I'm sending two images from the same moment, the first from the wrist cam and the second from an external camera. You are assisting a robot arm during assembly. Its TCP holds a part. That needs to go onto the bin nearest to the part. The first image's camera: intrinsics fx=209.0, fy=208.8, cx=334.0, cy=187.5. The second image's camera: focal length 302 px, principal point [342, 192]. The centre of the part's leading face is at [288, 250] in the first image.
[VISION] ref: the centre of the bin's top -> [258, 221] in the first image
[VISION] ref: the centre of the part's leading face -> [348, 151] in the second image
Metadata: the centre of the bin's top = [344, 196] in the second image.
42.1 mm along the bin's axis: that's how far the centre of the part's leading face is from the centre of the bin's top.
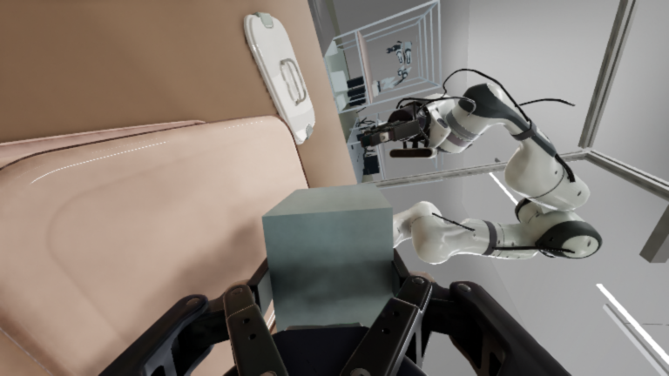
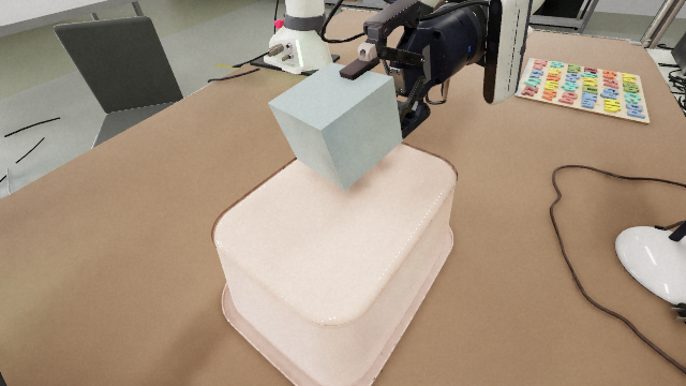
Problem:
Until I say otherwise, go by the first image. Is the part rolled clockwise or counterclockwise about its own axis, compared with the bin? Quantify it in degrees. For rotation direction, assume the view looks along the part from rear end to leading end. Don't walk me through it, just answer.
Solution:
clockwise, 12°

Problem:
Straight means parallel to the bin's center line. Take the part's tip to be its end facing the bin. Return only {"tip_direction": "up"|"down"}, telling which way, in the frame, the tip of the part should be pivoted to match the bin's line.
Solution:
{"tip_direction": "down"}

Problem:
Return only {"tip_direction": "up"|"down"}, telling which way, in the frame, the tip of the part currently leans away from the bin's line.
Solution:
{"tip_direction": "up"}

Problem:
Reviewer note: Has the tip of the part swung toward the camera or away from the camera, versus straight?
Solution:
The tip has swung 15° toward the camera.

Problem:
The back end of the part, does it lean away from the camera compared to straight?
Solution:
Yes

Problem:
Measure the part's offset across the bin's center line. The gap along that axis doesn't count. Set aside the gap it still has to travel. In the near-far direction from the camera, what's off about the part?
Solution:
It's too near the camera.

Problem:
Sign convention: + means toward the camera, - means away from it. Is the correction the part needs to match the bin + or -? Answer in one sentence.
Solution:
The correction is -.
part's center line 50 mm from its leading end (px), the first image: [347, 247]
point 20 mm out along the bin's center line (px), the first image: [275, 219]
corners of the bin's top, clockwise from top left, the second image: [219, 228], [348, 129], [449, 169], [337, 316]
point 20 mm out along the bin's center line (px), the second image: [344, 183]
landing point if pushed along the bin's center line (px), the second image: [348, 178]
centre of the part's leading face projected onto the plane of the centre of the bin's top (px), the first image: [247, 253]
